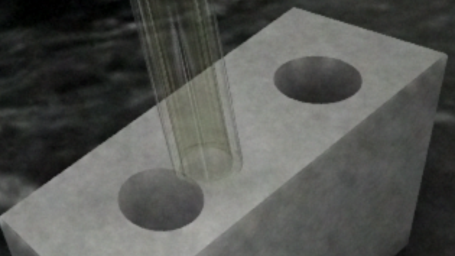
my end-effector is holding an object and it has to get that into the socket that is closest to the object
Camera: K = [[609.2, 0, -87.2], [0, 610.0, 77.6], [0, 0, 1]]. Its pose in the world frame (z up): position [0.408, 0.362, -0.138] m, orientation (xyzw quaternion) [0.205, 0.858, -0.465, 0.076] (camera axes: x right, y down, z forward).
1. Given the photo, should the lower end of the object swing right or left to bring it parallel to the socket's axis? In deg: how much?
5.3 degrees left

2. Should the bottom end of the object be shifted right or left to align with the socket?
left

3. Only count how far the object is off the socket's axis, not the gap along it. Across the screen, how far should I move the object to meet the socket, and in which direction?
7.1 mm to the left

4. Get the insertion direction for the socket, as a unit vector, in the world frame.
[0.00, 0.00, -1.00]

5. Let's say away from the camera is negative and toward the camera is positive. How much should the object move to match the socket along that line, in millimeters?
+3.3 mm

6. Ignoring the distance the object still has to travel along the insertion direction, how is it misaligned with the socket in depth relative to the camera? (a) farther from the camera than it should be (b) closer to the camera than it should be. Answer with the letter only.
a

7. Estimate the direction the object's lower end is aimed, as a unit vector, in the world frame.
[-0.03, 0.12, -0.99]

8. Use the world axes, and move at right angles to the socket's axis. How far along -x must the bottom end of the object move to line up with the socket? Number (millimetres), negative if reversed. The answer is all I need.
-7.8

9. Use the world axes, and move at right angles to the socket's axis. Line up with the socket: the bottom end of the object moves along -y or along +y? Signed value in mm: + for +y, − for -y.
-0.9

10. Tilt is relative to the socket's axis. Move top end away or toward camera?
toward
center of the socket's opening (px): (159, 198)
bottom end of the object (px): (207, 164)
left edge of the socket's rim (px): (117, 199)
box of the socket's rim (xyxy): [117, 168, 204, 231]
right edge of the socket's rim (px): (204, 197)
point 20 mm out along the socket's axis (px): (145, 101)
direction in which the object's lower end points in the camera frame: [0.38, 0.81, 0.45]
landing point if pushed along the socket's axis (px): (208, 180)
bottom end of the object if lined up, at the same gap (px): (157, 182)
